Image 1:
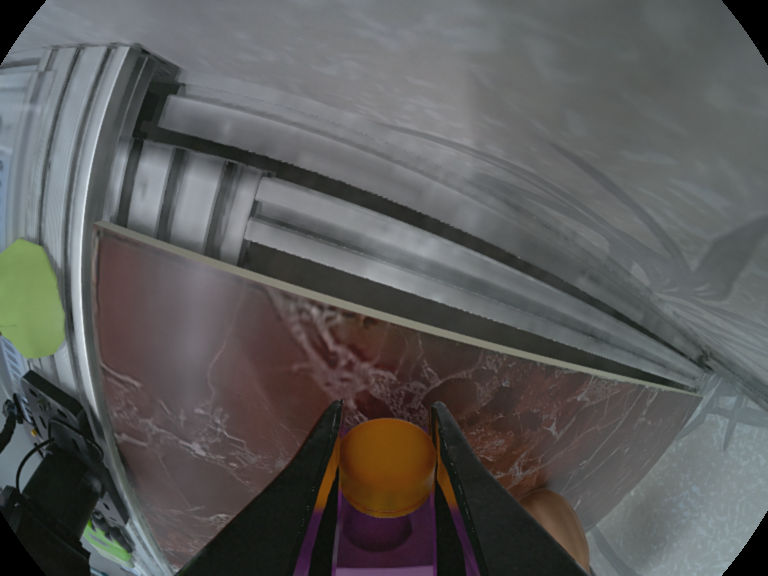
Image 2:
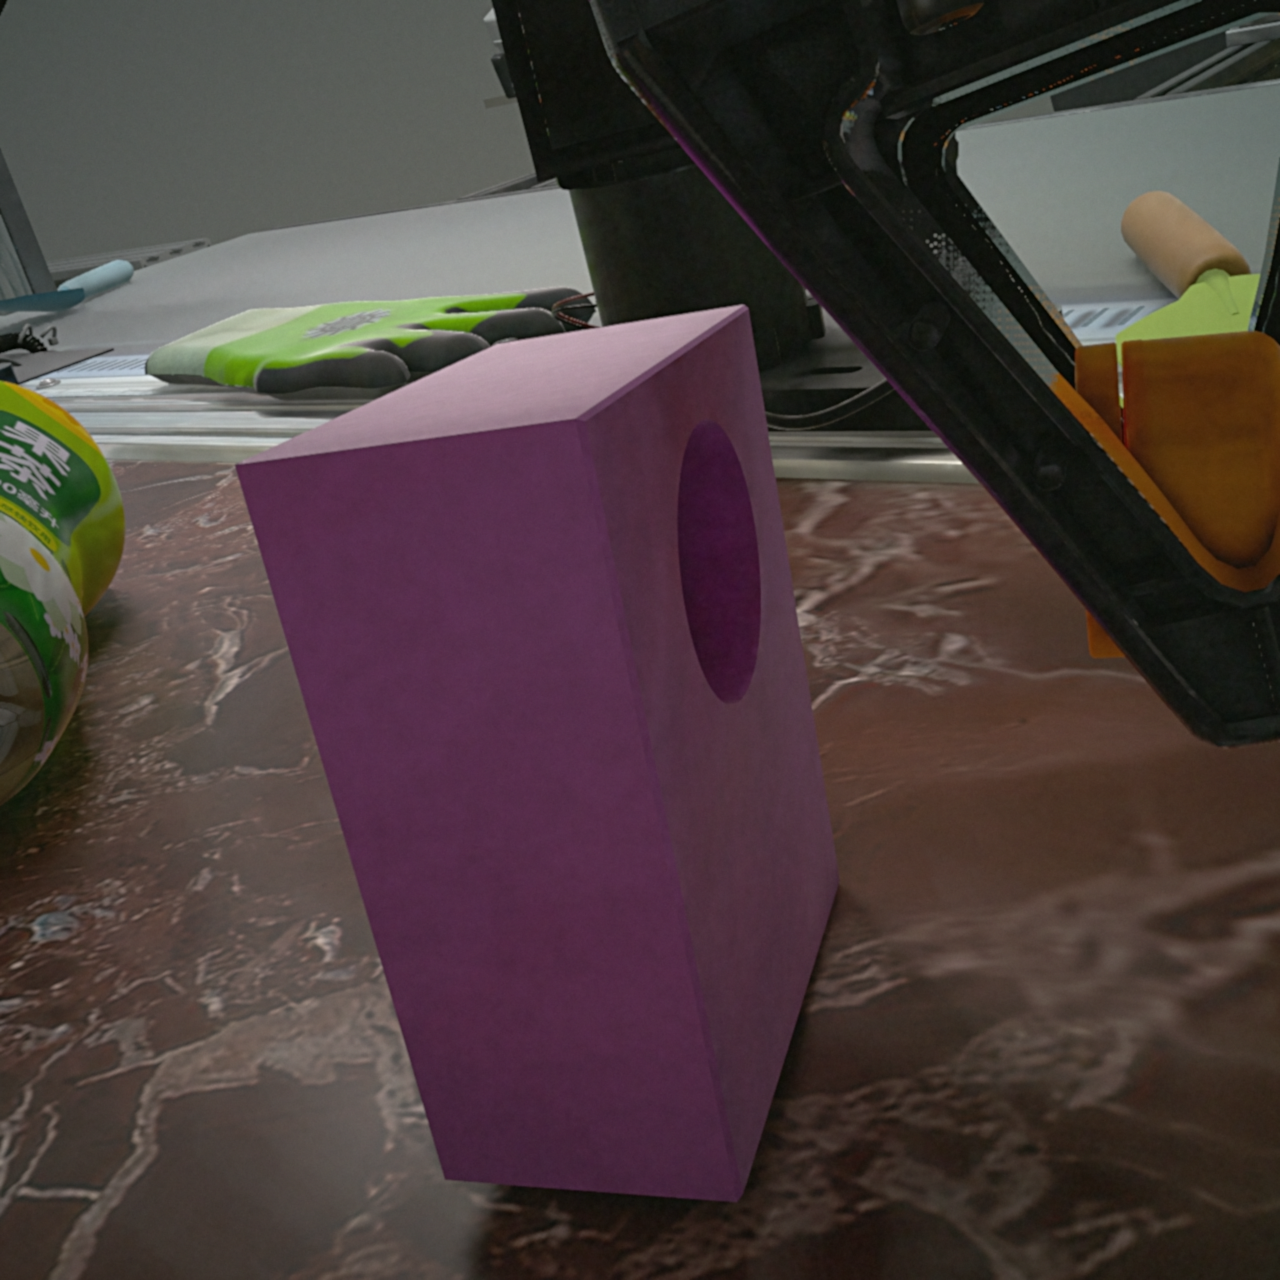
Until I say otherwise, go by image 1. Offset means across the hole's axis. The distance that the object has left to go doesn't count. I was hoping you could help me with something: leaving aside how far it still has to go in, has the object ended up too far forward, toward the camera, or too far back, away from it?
forward
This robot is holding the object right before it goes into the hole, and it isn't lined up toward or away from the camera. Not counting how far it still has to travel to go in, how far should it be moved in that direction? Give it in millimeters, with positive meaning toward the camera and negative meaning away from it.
-3.5 mm
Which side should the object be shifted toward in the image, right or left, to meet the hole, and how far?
Left, 3.5 mm
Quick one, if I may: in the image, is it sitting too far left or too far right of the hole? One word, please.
right
